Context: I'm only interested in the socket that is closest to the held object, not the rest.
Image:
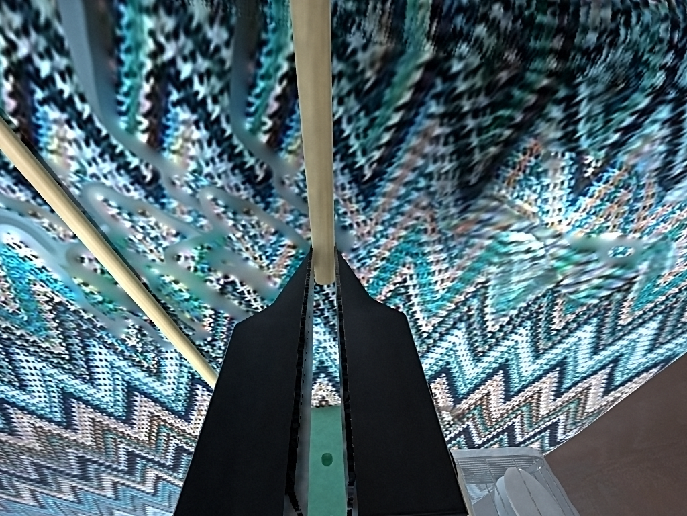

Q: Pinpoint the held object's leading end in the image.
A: (325, 279)
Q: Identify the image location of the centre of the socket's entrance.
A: (327, 459)
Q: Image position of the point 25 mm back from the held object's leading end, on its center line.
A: (321, 211)
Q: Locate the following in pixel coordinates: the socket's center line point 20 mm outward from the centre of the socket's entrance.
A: (326, 445)
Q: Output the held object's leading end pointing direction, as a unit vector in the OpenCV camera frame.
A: [-0.01, 0.74, 0.67]
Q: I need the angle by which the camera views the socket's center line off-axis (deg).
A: 19.2
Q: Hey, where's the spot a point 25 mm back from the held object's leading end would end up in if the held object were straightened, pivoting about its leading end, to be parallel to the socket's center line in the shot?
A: (322, 205)
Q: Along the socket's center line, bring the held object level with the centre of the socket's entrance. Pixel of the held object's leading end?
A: (332, 470)
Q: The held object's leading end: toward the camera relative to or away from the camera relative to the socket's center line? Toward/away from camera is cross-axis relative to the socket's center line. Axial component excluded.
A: Toward
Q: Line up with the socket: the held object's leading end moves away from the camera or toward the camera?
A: Away
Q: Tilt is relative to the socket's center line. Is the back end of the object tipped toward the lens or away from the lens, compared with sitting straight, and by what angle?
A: Toward the lens, 7.2°
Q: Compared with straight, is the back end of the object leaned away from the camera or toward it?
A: Toward the camera
